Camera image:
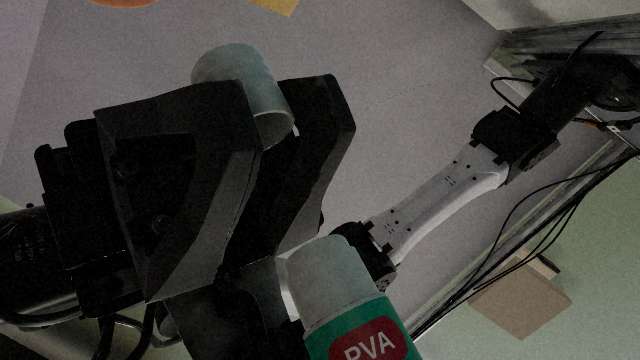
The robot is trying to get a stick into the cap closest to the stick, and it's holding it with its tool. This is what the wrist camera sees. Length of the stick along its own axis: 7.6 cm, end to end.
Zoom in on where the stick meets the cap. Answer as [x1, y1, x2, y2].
[100, 0, 460, 360]
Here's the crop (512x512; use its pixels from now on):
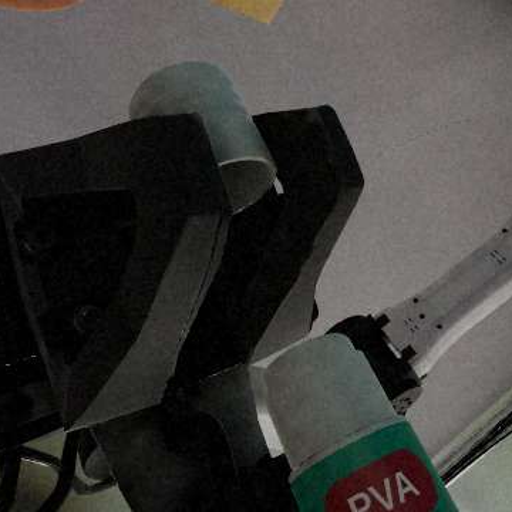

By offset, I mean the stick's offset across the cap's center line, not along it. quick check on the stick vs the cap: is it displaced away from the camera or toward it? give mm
away from the camera, 5.1 mm

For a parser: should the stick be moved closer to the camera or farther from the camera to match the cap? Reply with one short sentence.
It should be moved closer to the camera.

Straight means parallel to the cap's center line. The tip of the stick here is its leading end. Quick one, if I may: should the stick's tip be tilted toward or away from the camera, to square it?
Toward

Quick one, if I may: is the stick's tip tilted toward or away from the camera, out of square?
Away

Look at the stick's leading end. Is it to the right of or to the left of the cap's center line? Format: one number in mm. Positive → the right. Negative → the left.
0.3

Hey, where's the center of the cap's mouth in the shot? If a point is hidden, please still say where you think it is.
[224, 192]

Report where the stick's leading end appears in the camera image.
[304, 357]

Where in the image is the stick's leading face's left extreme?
[260, 379]

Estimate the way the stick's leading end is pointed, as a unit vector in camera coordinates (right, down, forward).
[-0.42, -0.76, 0.49]

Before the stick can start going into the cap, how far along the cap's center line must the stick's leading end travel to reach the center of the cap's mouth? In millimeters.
30.2 mm

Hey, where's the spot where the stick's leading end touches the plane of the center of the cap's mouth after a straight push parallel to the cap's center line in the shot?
[232, 203]

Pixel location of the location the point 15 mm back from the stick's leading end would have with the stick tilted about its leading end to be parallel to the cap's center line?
[347, 446]
